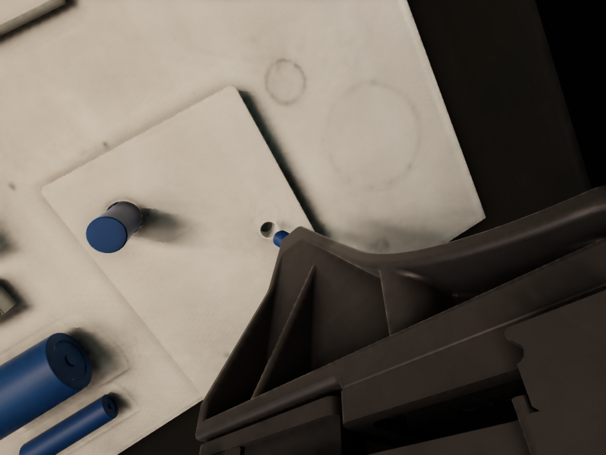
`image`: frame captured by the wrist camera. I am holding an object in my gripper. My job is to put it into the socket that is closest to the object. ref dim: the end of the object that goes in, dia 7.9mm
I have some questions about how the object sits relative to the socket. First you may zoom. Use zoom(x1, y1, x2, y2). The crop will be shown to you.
zoom(220, 180, 320, 280)
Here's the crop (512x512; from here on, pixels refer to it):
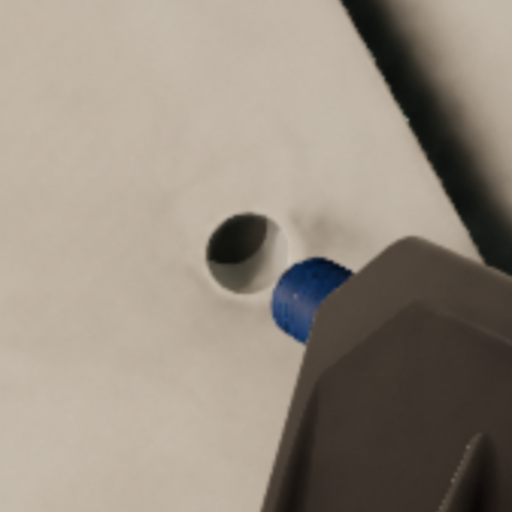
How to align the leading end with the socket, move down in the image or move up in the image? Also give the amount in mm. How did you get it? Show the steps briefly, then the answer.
Leading end at (310, 297), socket at (248, 254)
Gap along the axis ≈ 33.4 mm
Pushed straight in, it lands at (250, 221)
Its miss has a component of 32.4 px up in the image
Scale that way ≈ 8.97 px/mm
Offset = 32.4 / 8.97 = 3.6 mm
Answer: down, 3.6 mm
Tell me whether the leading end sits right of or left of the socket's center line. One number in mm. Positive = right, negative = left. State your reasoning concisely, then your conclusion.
Leading end at (310, 297), socket at (248, 254)
Gap along the axis ≈ 33.4 mm
Pushed straight in, it lands at (250, 221)
Its miss has a component of 3.1 px right
Scale that way ≈ 9.14 px/mm
Offset = 3.1 / 9.14 = 0.3 mm
Answer: 0.3
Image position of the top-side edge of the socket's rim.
(247, 213)
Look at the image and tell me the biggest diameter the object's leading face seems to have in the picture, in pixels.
87 px
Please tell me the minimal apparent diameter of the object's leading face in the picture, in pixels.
76 px
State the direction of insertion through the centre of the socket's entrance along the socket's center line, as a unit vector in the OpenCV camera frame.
[-0.25, -0.22, 0.94]
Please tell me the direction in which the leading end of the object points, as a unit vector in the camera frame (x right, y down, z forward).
[-0.45, -0.20, 0.87]
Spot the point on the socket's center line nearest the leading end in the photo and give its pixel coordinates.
(307, 335)
